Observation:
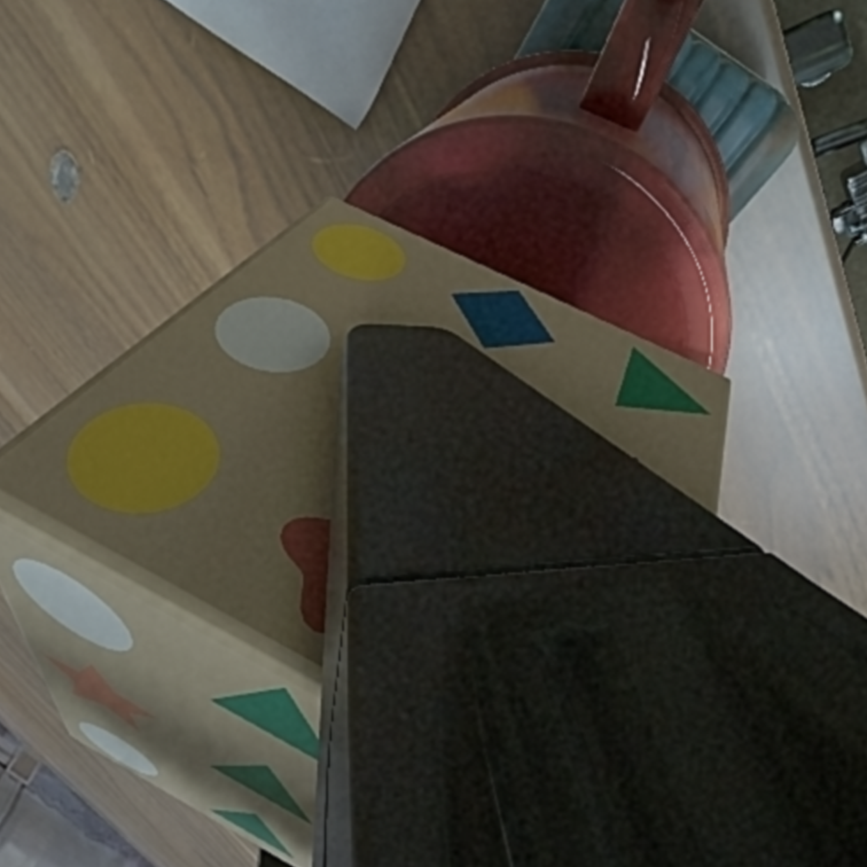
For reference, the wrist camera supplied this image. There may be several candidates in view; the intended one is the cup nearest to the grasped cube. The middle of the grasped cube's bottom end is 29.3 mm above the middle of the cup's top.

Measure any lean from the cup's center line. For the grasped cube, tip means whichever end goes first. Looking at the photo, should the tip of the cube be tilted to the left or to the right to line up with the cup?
To the left.

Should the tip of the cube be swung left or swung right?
It should be swung left.

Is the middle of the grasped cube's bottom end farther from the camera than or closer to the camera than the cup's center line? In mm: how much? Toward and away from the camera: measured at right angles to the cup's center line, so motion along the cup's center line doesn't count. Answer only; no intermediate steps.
0 mm

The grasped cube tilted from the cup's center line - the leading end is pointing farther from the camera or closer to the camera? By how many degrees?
10° closer

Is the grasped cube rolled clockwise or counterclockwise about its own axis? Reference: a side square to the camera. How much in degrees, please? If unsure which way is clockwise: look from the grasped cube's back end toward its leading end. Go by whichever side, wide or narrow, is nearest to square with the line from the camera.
4° counterclockwise

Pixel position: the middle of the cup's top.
[501, 347]

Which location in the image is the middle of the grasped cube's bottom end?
[462, 427]

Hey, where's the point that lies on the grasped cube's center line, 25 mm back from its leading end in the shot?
[396, 544]

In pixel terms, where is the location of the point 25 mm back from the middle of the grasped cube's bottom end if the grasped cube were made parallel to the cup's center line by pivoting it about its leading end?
[414, 530]

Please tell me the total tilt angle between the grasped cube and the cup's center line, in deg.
10
